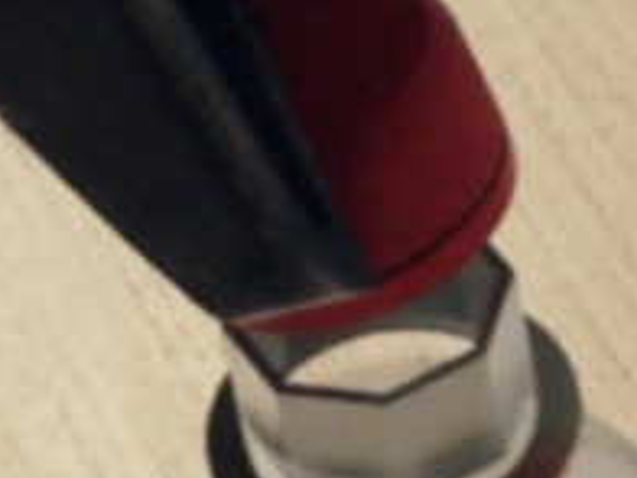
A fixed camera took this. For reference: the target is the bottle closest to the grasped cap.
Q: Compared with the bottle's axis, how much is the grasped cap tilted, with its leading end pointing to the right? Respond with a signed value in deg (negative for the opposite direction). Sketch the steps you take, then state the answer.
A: Leading end at (347, 209)
10 mm back along its center line: (309, 125)
If it were straight, that would be at (330, 128)
The difference has a component of 20.4 px to the left
At about 11.79 px/mm, that's 20.4 / 11.79 = 1.7 mm
Its tail end leans asin(1.7 / 10) = 10° that way, so its leading end points to the right
Answer: +10
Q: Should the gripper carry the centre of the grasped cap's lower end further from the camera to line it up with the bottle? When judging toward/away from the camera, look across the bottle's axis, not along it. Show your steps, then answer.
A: Leading end at (347, 209), bottle at (366, 298)
Gap along the axis ≈ 5.1 mm
Pushed straight on, it lands at (355, 250)
Its miss has a component of 48.8 px further from the camera
Scale that way ≈ 8.27 px/mm
Offset = 48.8 / 8.27 = 5.9 mm
Answer: No
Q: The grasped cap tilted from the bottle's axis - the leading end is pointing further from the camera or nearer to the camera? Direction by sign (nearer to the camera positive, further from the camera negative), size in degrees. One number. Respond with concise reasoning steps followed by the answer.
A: If it were straight, the grasped cap would be seen about 45° from end-on
It's seen about 52° from end-on
Its tail end leans 52 - 45 = 7° further from the camera, so its leading end points nearer to the camera
Answer: +7
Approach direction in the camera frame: [0.23, 0.71, 0.67]
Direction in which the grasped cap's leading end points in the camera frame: [0.40, 0.73, 0.55]
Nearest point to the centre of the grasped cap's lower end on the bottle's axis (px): (358, 257)
